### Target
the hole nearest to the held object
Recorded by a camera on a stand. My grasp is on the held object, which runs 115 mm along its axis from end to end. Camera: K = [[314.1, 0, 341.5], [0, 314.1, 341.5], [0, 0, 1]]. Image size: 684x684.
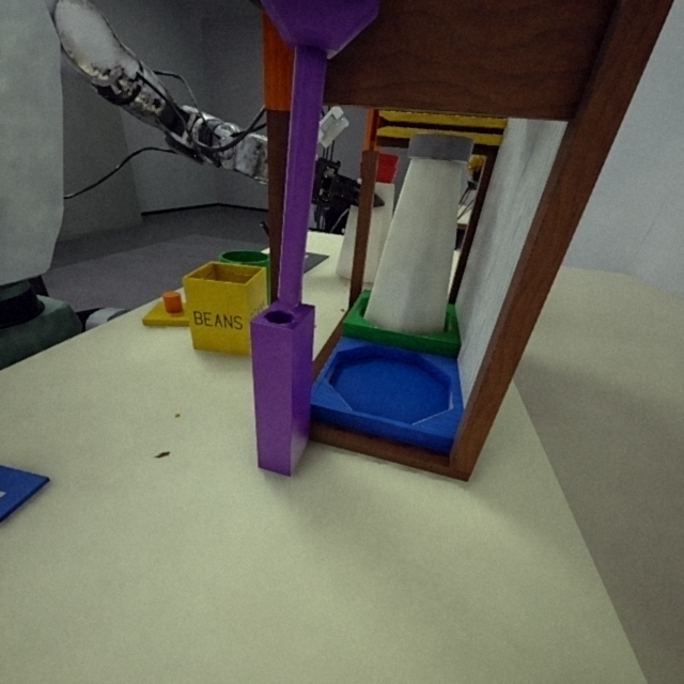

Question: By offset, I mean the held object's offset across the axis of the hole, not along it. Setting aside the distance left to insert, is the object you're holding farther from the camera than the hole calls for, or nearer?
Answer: Nearer
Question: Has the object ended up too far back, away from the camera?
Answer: No
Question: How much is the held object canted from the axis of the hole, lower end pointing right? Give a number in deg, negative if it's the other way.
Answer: -4
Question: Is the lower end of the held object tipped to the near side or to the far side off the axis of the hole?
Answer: Far side
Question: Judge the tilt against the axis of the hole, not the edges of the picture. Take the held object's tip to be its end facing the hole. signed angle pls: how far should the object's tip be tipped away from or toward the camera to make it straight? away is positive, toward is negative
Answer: -4°
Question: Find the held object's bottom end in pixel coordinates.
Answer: (288, 304)
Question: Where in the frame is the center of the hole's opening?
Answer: (280, 316)
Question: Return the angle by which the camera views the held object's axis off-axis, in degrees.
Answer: 64°
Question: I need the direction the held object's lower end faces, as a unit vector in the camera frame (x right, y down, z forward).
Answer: [-0.17, 0.84, 0.52]
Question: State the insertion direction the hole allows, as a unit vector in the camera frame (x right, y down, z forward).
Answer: [-0.09, 0.87, 0.48]
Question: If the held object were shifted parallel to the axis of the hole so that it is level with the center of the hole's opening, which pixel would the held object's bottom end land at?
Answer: (288, 319)
